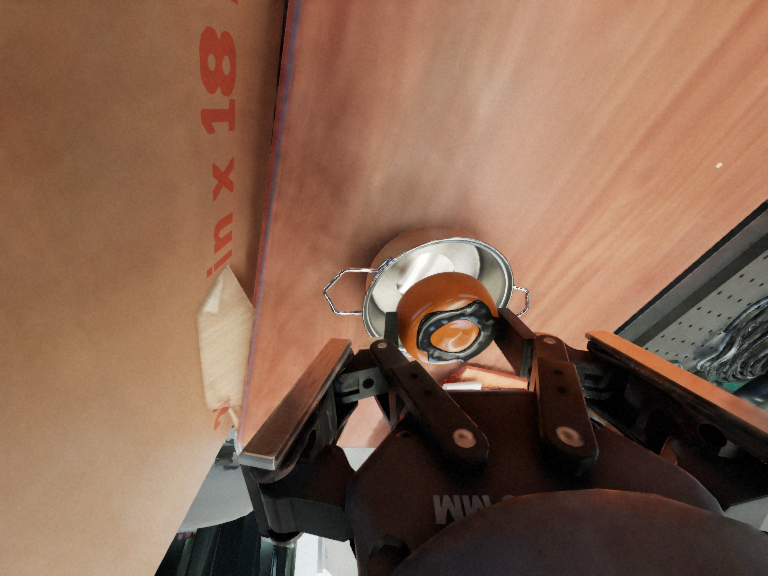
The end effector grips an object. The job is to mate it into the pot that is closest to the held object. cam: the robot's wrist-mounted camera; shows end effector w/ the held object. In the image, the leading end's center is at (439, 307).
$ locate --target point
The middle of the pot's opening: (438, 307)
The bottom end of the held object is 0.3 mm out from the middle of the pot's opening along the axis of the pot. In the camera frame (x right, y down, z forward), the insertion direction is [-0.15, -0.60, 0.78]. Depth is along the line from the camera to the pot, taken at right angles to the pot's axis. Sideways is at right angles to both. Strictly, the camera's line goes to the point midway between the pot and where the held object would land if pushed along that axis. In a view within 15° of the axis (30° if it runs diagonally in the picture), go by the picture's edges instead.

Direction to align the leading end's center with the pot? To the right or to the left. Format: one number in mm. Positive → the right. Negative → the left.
-0.4

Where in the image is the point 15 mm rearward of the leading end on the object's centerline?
(447, 323)

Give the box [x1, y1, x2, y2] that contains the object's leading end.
[395, 270, 482, 338]

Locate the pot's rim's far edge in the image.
(457, 348)

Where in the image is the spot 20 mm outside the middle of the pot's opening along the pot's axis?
(449, 330)

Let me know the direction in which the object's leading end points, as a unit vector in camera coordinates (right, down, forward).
[-0.15, -0.60, 0.79]

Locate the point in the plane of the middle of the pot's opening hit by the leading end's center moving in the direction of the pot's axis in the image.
(439, 307)
